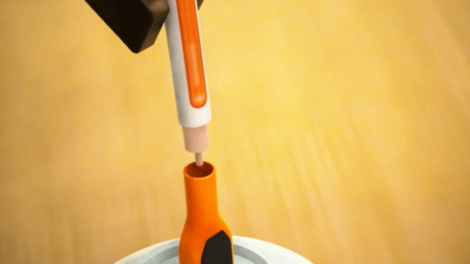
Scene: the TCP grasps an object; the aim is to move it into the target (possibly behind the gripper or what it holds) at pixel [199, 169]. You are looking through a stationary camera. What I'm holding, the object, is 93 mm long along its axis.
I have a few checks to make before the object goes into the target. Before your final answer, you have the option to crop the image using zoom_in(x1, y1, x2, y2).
zoom_in(160, 80, 270, 190)
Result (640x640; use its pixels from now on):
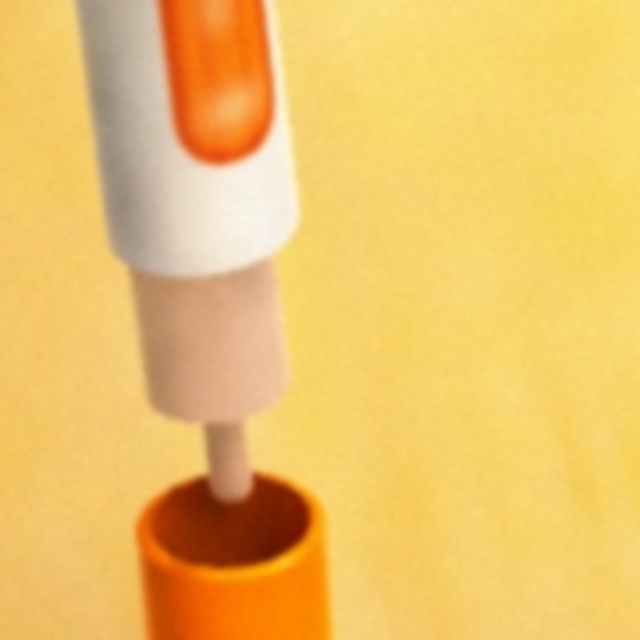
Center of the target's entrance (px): (230, 521)
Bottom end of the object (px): (234, 499)
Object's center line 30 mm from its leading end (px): (167, 21)
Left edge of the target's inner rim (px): (148, 527)
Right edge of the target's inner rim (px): (312, 515)
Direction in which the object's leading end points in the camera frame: [0.11, 0.85, 0.52]
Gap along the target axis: 1 mm
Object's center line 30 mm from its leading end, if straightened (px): (198, 32)
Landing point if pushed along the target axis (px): (235, 520)

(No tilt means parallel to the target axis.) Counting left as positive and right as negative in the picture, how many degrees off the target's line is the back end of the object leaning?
3.1°

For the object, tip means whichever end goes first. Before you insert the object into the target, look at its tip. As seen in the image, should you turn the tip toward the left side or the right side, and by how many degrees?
The left side, 3.1 degrees

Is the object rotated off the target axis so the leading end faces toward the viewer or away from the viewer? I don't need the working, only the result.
Toward

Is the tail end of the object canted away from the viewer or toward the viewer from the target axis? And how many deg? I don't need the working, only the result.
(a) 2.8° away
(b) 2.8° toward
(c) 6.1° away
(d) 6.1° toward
a
